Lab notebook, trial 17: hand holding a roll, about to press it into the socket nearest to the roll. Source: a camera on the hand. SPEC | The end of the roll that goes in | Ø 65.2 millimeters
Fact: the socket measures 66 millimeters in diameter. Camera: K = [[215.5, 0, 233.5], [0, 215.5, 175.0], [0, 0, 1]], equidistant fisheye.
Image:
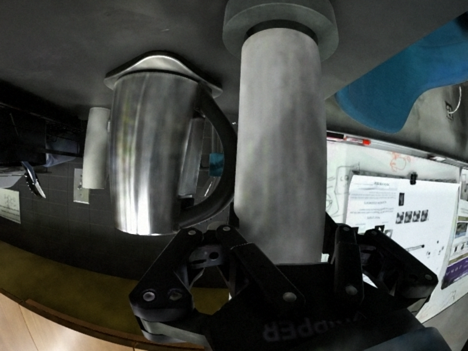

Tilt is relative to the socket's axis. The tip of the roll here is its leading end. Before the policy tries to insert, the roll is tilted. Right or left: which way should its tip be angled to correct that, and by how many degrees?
Right, 2 degrees

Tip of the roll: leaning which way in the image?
Left

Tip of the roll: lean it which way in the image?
Right

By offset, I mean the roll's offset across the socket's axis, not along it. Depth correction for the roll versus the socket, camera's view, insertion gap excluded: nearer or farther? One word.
farther

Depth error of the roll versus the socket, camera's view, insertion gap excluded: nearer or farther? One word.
nearer

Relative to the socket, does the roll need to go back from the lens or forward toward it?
Back from the lens, 3.5 mm.

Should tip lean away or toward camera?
toward

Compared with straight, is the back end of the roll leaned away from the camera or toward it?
Toward the camera

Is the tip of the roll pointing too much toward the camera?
No
